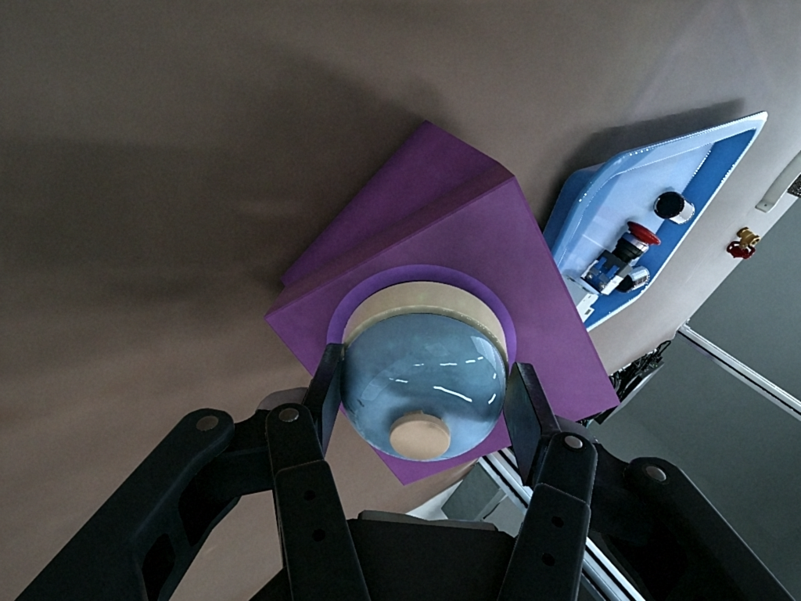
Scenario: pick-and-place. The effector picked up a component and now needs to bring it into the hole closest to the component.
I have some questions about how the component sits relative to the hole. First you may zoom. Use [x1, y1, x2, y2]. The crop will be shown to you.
[310, 230, 610, 530]
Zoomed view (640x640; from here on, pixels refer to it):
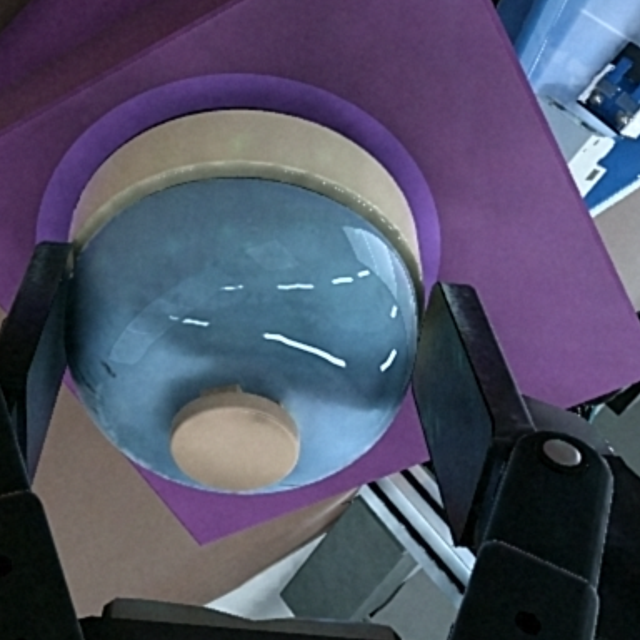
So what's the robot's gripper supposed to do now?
Tilt the component's tail end 7° toward the viewer, pivoting on its leading end. Move the component 0.11 cm to the left and 0.44 cm away from the viewer. Then guide it straight in.
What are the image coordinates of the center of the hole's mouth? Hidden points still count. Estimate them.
(235, 261)
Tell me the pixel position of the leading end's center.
(241, 256)
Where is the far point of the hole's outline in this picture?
(236, 392)
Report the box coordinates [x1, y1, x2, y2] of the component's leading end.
[71, 109, 416, 376]
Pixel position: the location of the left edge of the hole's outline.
(68, 261)
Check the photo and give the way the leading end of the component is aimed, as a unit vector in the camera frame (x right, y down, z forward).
[0.07, -0.55, 0.83]
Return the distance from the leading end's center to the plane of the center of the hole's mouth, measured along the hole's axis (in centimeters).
0.49
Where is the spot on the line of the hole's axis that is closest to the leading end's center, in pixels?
(235, 275)
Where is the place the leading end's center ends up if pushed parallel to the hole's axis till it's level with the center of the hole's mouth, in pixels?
(241, 243)
